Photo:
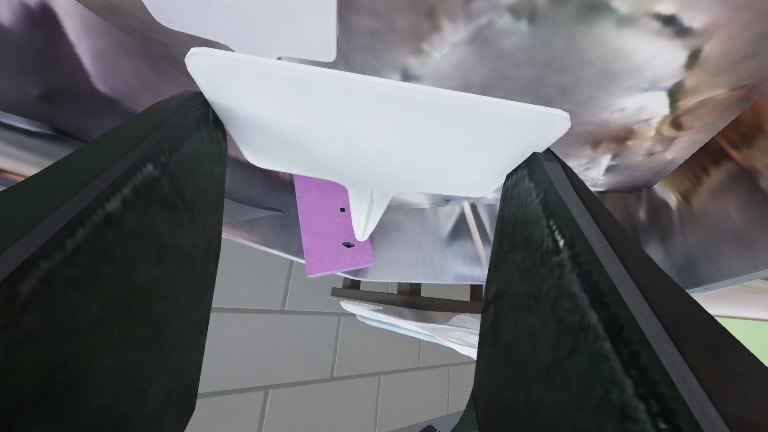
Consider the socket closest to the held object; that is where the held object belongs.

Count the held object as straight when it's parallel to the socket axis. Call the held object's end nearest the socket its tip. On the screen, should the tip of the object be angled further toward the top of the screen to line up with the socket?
Yes
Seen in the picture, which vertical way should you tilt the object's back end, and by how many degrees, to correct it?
Down, 4°
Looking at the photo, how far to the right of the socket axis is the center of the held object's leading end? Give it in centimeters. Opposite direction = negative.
0.61
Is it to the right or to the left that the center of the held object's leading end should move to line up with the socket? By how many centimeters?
left, 0.61 cm
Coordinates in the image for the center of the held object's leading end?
(360, 240)
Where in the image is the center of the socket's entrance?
(348, 244)
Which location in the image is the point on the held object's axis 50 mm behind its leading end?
(368, 202)
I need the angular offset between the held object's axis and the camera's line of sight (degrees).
14°
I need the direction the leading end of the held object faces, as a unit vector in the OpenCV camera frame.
[-0.13, 0.33, 0.94]
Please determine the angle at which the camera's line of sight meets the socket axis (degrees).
9°
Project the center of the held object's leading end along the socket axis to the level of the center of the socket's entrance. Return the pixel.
(359, 246)
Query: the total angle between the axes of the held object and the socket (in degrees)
4°
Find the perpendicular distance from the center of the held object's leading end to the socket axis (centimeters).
0.62 cm
